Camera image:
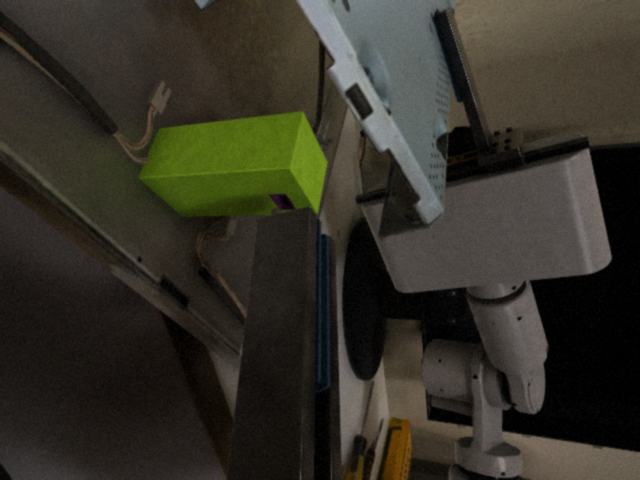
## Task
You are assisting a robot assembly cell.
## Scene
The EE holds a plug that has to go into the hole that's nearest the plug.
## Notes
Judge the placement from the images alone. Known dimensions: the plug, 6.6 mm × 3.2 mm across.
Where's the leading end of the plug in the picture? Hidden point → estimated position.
[279, 212]

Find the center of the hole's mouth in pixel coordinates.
[282, 202]

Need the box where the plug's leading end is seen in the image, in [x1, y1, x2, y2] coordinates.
[271, 207, 288, 218]

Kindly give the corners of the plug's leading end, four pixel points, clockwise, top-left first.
[271, 209], [278, 207], [288, 216], [281, 218]

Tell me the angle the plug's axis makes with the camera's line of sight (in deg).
55 deg

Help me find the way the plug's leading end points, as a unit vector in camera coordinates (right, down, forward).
[0.08, -0.84, 0.54]

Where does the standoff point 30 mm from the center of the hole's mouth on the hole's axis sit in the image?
[266, 273]

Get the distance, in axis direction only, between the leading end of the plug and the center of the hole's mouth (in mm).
7 mm

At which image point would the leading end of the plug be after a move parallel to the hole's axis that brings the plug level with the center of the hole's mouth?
[283, 197]

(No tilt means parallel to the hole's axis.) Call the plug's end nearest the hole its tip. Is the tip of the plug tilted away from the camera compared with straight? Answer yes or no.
yes

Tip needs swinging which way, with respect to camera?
Toward the camera.

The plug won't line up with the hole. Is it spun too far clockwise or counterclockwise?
It's spun 16° too far counterclockwise.

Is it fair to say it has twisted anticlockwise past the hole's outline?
Yes

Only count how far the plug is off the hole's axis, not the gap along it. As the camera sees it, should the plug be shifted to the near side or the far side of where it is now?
the far side

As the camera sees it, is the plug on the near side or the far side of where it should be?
the near side
